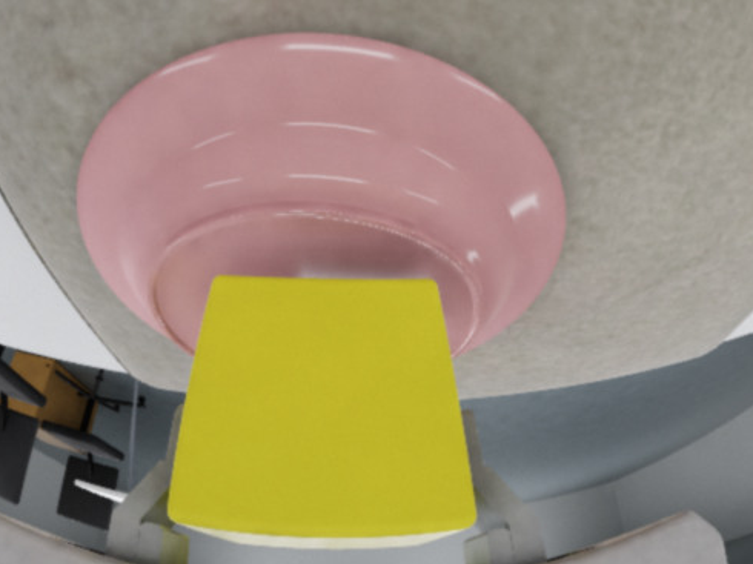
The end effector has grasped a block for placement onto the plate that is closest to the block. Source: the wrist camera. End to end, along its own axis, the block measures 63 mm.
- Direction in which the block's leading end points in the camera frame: [-0.04, -0.64, 0.77]
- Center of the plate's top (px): [312, 330]
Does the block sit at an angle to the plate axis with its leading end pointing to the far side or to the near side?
Far side
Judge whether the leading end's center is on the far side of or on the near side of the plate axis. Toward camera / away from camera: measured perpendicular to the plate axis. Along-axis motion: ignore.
Near side
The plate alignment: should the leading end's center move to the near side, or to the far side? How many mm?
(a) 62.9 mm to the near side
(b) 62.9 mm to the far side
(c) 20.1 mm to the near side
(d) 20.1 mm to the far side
d
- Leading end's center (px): [325, 335]
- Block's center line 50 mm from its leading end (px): [324, 496]
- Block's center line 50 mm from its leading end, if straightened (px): [322, 497]
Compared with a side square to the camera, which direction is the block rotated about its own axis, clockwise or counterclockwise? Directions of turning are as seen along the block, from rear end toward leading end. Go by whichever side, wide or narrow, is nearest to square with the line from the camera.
Counterclockwise
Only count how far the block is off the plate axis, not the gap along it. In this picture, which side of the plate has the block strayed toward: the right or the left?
It has strayed toward the right.
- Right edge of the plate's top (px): [467, 333]
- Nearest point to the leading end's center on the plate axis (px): [310, 362]
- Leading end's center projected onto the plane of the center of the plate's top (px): [327, 300]
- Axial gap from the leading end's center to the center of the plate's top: 13.3 mm
